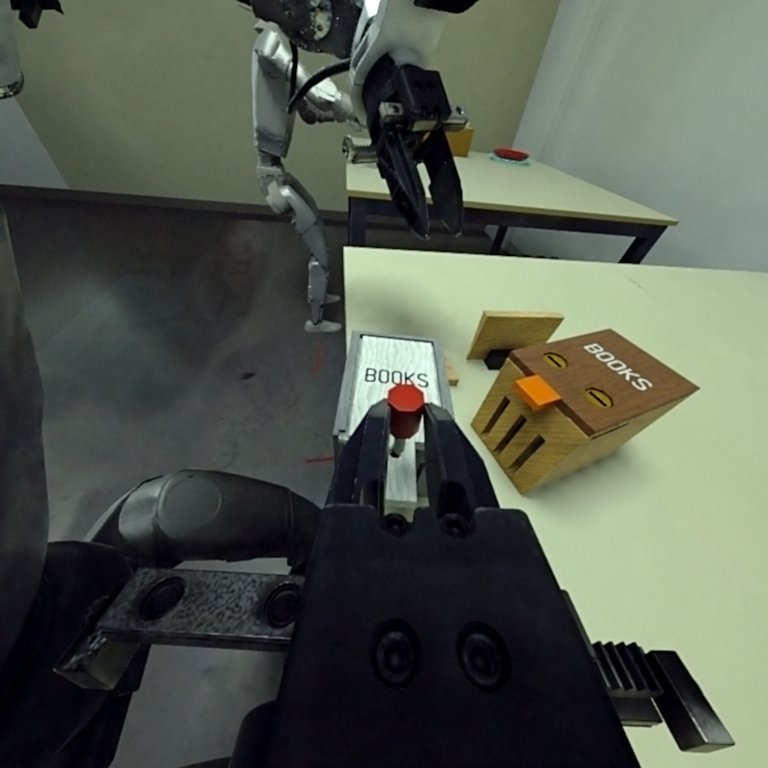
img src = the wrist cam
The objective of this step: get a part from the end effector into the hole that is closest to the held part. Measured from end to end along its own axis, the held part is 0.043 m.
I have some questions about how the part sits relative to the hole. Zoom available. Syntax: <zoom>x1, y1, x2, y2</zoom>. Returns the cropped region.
<zoom>360, 420, 460, 520</zoom>
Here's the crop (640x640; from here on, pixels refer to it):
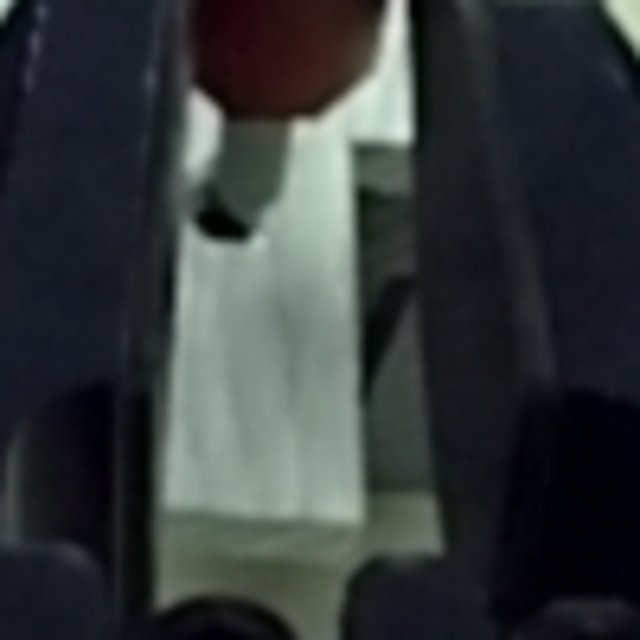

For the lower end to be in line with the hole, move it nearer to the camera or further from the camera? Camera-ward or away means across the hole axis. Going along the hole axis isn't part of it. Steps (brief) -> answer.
Lower end at [245, 203], hole at [229, 202]
Gap along the axis ≈ 12.1 mm
Pushed straight in, it lands at [226, 275]
Its miss has a component of 70.1 px nearer to the camera
Scale that way ≈ 10.28 px/mm
Offset = 70.1 / 10.28 = 6.8 mm
Answer: further

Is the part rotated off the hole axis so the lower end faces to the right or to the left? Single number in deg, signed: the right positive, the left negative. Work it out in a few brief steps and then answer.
Lower end at [245, 203]
20 mm back along its center line: [265, 59]
If it were straight, that would be at [283, 64]
The difference has a component of 18.6 px to the left
At about 13.84 px/mm, that's 18.6 / 13.84 = 1.3 mm
Its tail end leans asin(1.3 / 20) = 4° that way, so its lower end points to the right
Answer: +4

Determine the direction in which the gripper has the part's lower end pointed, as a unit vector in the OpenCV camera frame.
[-0.04, 0.70, 0.72]

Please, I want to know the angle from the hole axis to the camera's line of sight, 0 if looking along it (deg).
31

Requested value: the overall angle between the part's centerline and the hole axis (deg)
4
